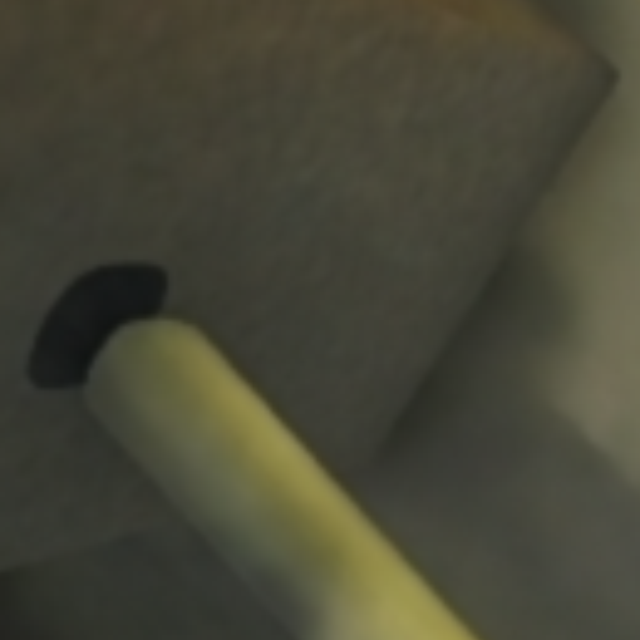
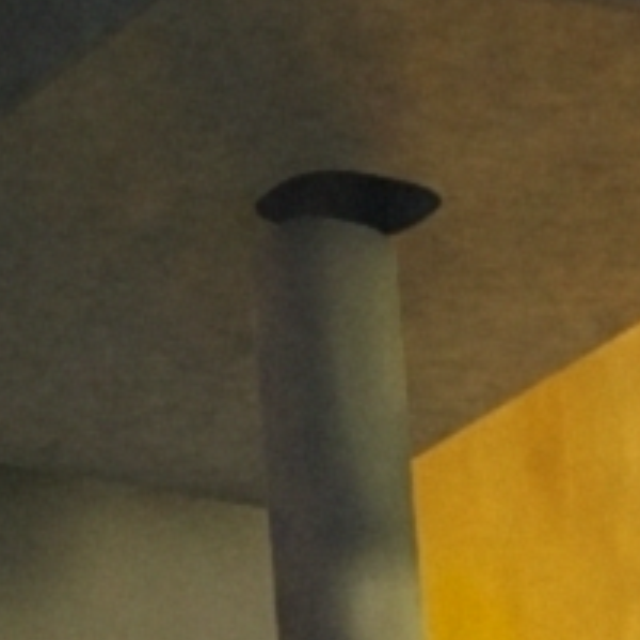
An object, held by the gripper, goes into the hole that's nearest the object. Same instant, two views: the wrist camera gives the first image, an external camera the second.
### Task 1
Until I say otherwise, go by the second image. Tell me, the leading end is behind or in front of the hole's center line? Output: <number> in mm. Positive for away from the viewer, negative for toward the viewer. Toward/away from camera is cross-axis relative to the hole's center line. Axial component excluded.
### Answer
1.0

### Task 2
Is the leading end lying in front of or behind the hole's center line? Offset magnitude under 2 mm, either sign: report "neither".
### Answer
neither

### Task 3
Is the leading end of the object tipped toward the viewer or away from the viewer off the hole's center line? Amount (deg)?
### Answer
Away, 7°

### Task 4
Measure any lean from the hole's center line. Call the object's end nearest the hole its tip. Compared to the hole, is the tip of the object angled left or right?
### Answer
Left.

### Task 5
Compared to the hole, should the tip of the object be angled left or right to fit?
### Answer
Right.

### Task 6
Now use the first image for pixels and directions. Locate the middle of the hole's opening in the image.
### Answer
[100, 326]

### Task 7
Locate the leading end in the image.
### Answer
[135, 359]

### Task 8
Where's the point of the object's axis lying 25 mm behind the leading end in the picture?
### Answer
[323, 565]

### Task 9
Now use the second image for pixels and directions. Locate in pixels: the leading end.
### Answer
[320, 242]

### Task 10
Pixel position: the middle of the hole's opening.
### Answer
[347, 204]

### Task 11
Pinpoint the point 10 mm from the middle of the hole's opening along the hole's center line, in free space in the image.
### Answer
[350, 324]

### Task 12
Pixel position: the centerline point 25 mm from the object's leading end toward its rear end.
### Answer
[342, 530]

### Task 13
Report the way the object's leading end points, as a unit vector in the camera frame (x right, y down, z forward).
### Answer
[-0.10, -0.87, 0.48]

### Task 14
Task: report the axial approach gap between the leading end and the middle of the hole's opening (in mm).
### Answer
2.7 mm

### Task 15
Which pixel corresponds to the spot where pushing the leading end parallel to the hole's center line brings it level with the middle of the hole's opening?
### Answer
[320, 210]

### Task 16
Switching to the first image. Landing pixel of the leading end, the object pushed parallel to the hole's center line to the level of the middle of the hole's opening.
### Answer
[111, 337]

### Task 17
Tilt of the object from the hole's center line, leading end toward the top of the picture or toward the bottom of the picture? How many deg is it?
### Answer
Up, 5°

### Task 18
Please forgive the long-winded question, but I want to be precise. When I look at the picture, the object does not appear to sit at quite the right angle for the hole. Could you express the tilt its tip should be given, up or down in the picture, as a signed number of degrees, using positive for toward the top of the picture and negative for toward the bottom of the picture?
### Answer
-5°
